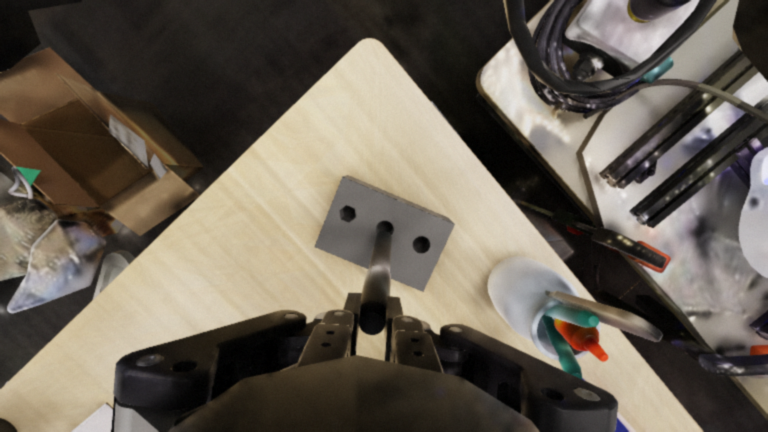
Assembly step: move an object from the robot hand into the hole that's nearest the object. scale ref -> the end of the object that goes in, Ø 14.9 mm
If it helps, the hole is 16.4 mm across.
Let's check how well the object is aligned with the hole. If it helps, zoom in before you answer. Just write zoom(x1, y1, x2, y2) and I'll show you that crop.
zoom(340, 180, 440, 280)
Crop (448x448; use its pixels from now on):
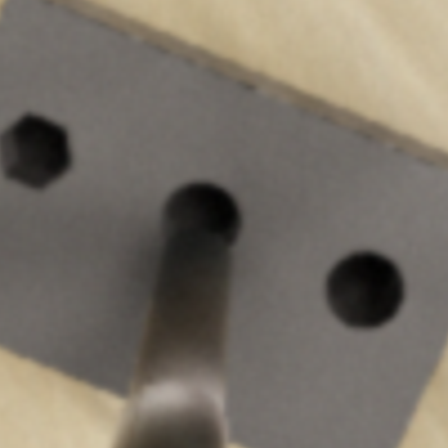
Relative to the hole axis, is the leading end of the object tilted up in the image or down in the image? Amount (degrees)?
Up, 6°
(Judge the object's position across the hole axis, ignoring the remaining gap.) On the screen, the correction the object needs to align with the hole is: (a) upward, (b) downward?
(a) upward
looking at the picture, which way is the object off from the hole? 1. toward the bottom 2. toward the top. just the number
1
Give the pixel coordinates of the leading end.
(196, 260)
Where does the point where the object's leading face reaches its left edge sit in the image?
(159, 260)
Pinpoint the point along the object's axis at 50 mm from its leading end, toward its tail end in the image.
(182, 355)
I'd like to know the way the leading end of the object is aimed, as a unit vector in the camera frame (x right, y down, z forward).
[0.04, -0.25, 0.97]
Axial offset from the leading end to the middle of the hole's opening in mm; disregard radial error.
Can't tell exactly from nearly end-on: roughly 0 to 25 mm. A side view would settle it.
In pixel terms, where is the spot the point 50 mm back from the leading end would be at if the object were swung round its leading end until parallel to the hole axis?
(189, 327)
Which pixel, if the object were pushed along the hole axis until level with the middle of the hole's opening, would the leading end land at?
(196, 255)
